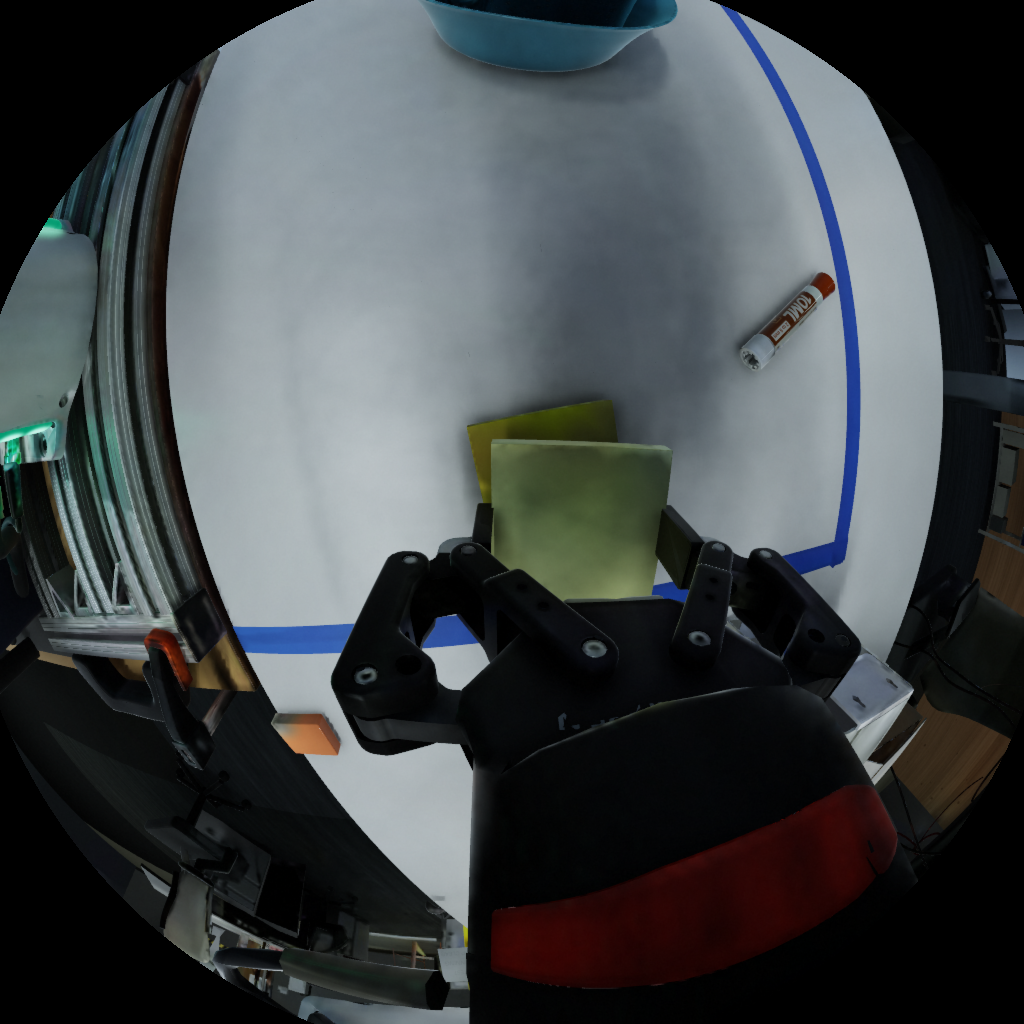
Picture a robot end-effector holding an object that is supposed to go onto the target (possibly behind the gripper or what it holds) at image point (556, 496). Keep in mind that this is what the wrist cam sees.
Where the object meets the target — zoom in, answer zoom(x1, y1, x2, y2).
zoom(390, 310, 750, 670)
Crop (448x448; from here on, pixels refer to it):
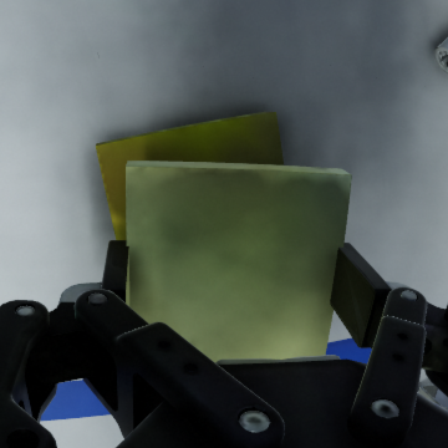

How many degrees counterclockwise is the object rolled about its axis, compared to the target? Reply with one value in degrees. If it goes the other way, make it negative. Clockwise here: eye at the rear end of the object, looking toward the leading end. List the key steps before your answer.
Across its leading end, its midline runs from (127, 265) to (331, 267)
Matched to the target, that would run from (129, 285) to (332, 247)
So it's rolled about 12° clockwise
So: -12

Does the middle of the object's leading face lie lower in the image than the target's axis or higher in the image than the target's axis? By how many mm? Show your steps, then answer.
Leading end at (233, 266), target at (207, 232)
Gap along the axis ≈ 31.4 mm
Pushed straight on, it lands at (214, 243)
Its miss has a component of 11.4 px down in the image
Scale that way ≈ 2.27 px/mm
Offset = 11.4 / 2.27 = 5.0 mm
So: 5.0 mm lower

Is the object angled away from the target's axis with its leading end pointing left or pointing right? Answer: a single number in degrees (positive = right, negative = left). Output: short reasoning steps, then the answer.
Leading end at (233, 266)
10 mm back along its center line: (238, 277)
If it were straight, that would be at (241, 276)
The difference has a component of 2.6 px left
At about 2.77 px/mm, that's 2.6 / 2.77 = 0.9 mm
Its rear end leans asin(0.9 / 10) = 5° that way, so its leading end points right
So: +5

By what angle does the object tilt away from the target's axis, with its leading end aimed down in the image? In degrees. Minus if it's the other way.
-3

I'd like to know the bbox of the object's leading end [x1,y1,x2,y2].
[127, 160, 344, 355]

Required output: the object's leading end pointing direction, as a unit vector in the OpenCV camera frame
[-0.01, -0.34, 0.94]

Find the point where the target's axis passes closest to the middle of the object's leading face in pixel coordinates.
(225, 254)
